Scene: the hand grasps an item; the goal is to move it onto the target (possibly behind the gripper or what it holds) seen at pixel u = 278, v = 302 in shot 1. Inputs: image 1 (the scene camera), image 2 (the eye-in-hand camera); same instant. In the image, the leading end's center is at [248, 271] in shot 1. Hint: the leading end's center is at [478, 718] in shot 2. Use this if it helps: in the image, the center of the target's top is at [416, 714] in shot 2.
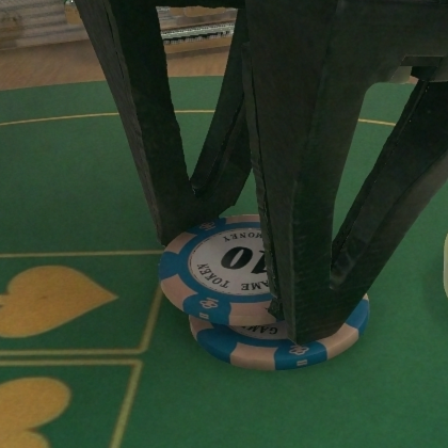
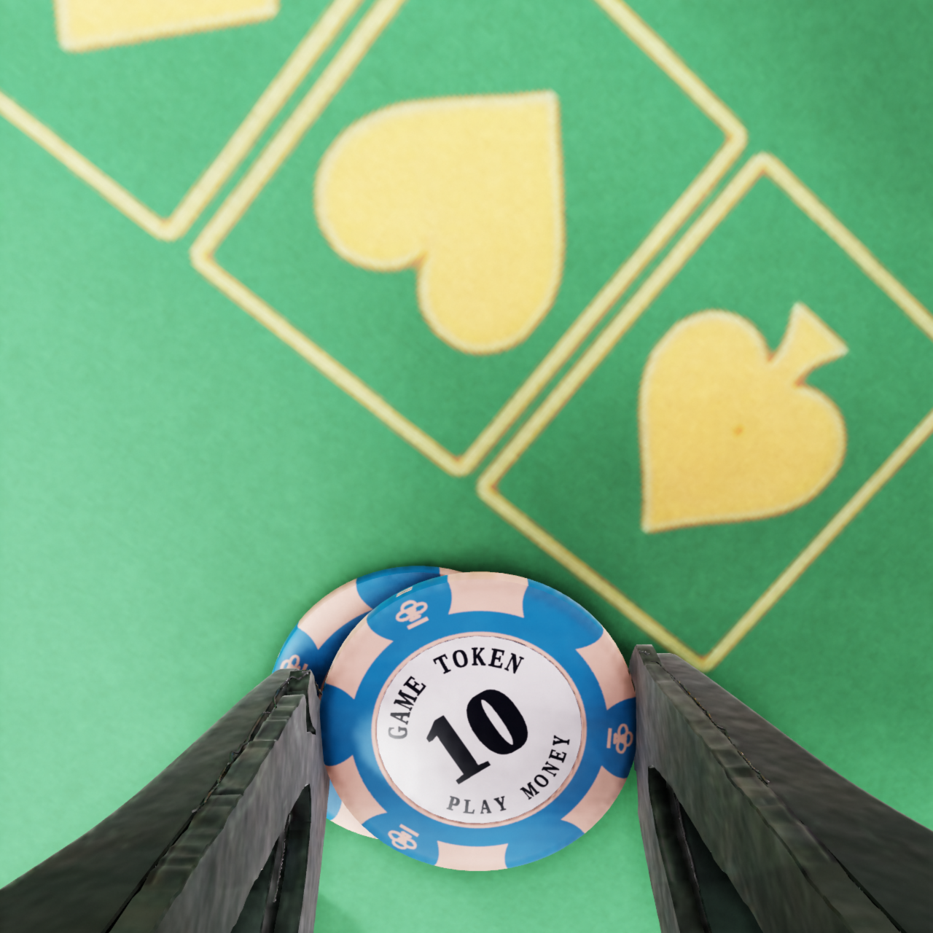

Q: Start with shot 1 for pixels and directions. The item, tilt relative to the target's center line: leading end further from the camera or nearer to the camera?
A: further

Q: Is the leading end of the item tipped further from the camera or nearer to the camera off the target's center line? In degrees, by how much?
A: 3° further

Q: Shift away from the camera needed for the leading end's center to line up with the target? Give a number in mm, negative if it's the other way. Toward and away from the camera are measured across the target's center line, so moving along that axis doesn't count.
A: -5.3

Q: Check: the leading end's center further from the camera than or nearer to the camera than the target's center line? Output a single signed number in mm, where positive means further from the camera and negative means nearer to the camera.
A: 5.3

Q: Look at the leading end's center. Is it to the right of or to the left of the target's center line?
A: left

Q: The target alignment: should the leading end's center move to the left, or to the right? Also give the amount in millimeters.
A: 6.2 mm right

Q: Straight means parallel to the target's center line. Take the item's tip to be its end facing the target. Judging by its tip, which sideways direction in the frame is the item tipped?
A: Left

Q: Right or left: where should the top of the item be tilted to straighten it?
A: left
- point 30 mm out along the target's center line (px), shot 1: [270, 181]
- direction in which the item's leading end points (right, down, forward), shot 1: [0.04, 0.86, 0.50]
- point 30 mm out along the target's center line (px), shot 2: [419, 882]
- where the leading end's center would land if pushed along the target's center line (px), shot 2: [475, 697]
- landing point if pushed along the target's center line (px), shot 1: [249, 291]

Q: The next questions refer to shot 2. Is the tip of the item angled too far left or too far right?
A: Too far right

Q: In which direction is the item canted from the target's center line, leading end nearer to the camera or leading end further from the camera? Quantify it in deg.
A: 0°
